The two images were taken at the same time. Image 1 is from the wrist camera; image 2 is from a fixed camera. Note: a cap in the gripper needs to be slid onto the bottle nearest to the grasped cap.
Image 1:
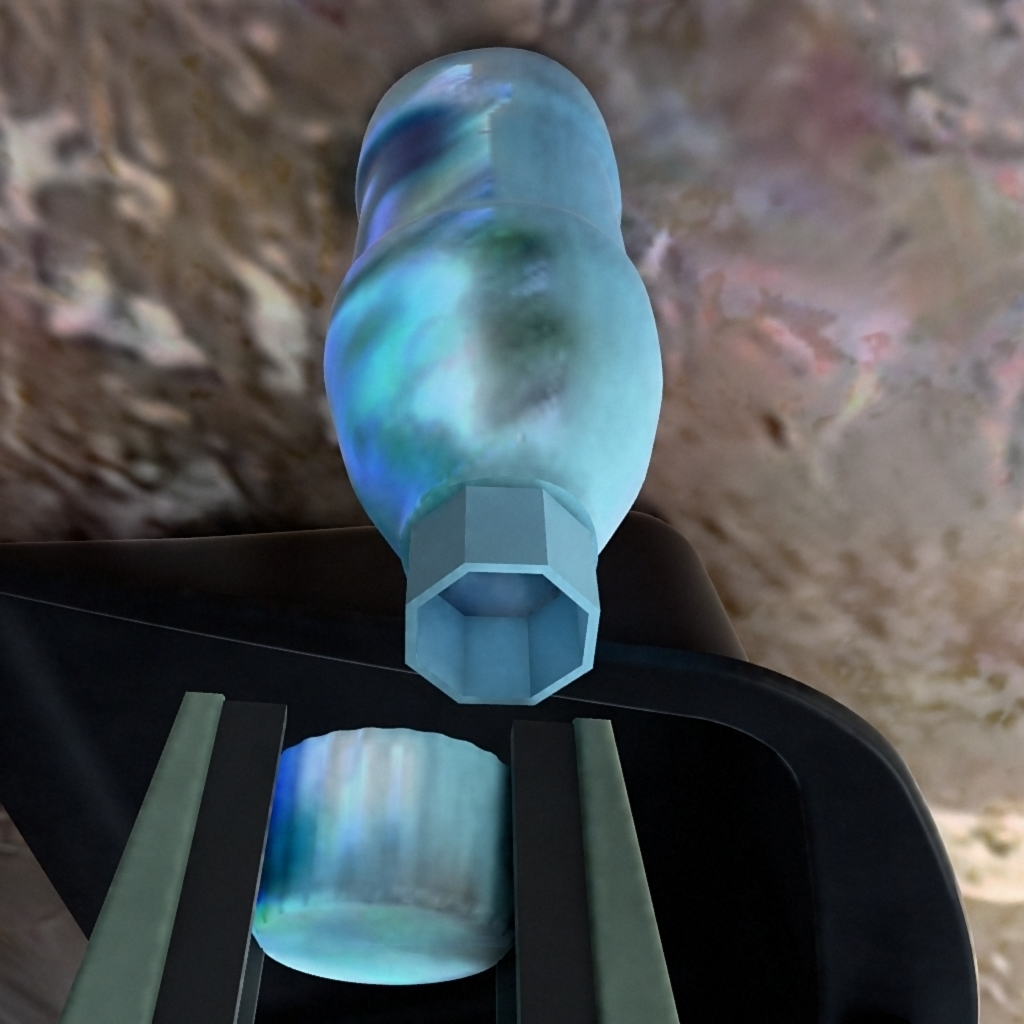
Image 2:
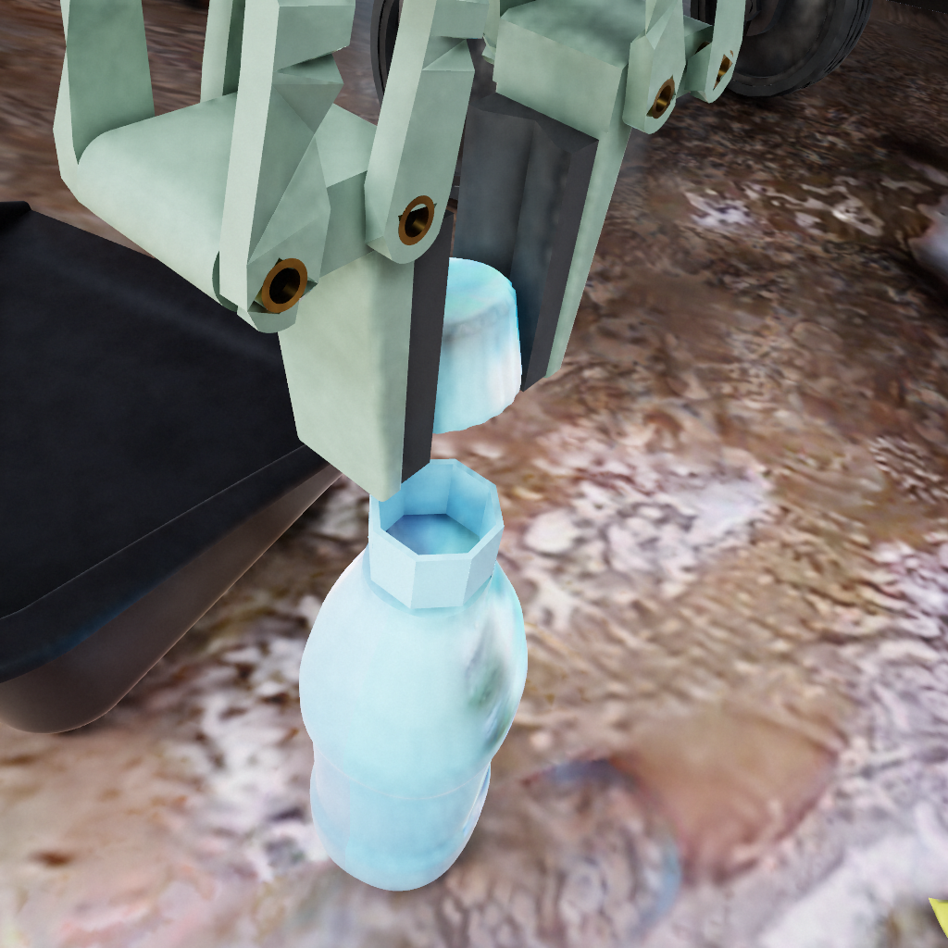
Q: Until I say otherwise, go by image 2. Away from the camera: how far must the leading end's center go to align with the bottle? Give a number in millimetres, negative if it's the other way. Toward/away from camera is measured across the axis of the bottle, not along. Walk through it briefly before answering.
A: Image 2: leading end at [438, 386], bottle at [436, 507]
Image 1: leading end at [393, 787], bottle at [500, 637]
Let g be the gap along the axis, d the offset away from image 2's camera, and s the offset to the right in image 2
s ≈ -2.6 mm
In image 2 it looks 23.0 mm out along the axis: 0.63 g + 0.77 d + 0.01 s = 23.0
In image 1 it looks -13.7 mm across the axis (right is positive): -0.87 d - 0.5 s = -13.7
Solving: g = 15.5 mm, d = 17.2 mm
Final answer: -17.2

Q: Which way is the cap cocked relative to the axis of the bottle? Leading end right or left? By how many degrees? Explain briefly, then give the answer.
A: Leading end at [438, 386]
10 mm back along its center line: [433, 340]
If it were straight, that would be at [443, 345]
The difference has a component of 11.2 px left
At about 5.48 px/mm, that's 11.2 / 5.48 = 2.0 mm
Its back end leans asin(2.0 / 10) = 12° that way, so its leading end points right
Final answer: Right, 12 degrees

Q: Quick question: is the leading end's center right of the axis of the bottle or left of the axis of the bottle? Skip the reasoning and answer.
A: Left

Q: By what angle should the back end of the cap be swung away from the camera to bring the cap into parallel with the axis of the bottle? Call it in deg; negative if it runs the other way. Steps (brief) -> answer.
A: If it were straight, the cap would be seen about 48° from end-on
It's seen about 58° from end-on
Its back end leans 58 - 48 = 10° away from the camera, so its leading end points toward the camera
Final answer: -10
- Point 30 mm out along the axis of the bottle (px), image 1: [504, 824]
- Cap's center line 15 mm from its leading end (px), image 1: [384, 905]
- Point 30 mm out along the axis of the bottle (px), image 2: [452, 392]
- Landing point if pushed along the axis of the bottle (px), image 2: [432, 441]
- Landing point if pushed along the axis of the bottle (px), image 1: [400, 698]

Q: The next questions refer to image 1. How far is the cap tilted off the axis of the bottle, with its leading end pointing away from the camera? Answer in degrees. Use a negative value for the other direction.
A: -15

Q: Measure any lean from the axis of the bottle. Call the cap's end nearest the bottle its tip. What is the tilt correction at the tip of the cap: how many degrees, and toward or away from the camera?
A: 15° away from the camera

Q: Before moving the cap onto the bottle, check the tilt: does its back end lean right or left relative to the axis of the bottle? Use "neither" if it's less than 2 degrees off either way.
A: neither
